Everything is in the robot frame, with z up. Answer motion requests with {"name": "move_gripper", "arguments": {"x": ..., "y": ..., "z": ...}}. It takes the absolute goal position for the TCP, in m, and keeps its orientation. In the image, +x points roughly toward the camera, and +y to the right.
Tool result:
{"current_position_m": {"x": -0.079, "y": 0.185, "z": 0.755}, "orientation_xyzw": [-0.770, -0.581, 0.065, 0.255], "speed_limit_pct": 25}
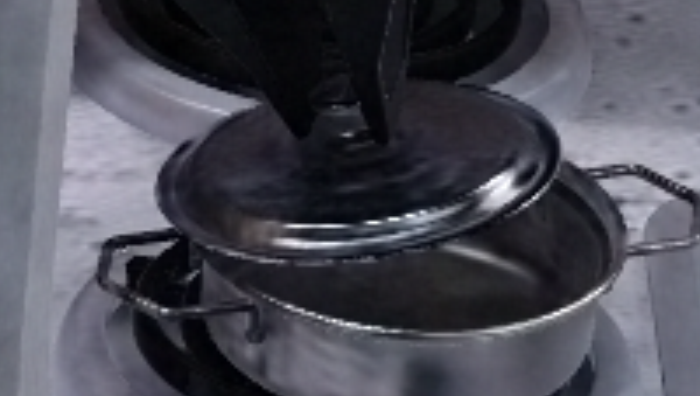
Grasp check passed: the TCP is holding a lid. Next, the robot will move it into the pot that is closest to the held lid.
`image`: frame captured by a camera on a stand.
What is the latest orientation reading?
[-0.770, -0.581, 0.065, 0.255]
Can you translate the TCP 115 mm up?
{"name": "move_gripper", "arguments": {"x": -0.079, "y": 0.185, "z": 0.870}}
